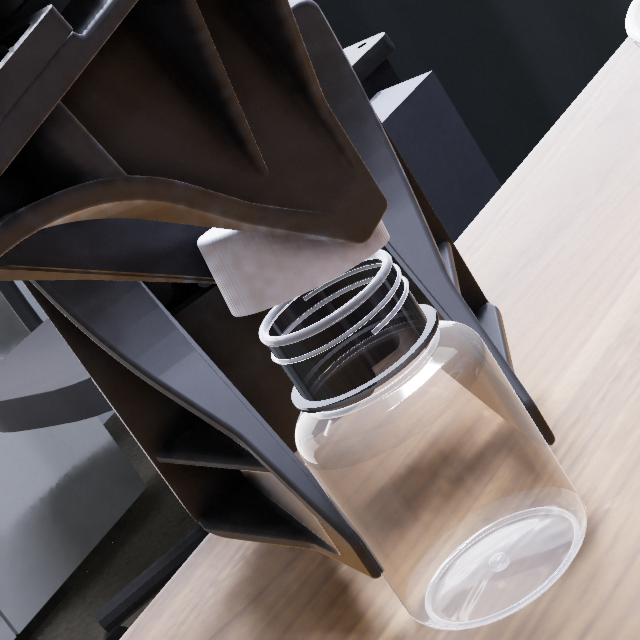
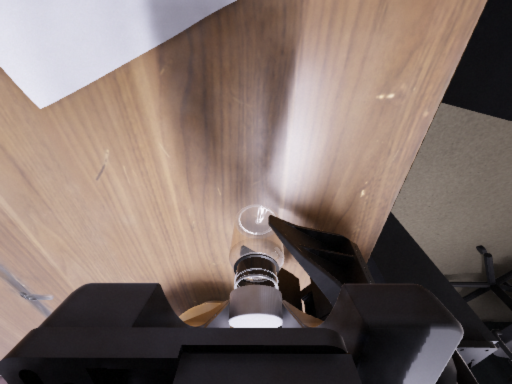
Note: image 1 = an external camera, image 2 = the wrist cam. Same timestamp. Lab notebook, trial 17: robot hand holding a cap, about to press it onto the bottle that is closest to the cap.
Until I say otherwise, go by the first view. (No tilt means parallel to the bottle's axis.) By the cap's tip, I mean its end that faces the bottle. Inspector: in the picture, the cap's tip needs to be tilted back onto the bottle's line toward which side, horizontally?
Right
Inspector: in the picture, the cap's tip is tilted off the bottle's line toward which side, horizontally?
Left
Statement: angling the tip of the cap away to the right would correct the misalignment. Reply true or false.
true
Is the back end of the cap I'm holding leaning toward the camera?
No.
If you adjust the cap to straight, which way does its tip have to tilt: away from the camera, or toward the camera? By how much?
Away from the camera, 8 degrees
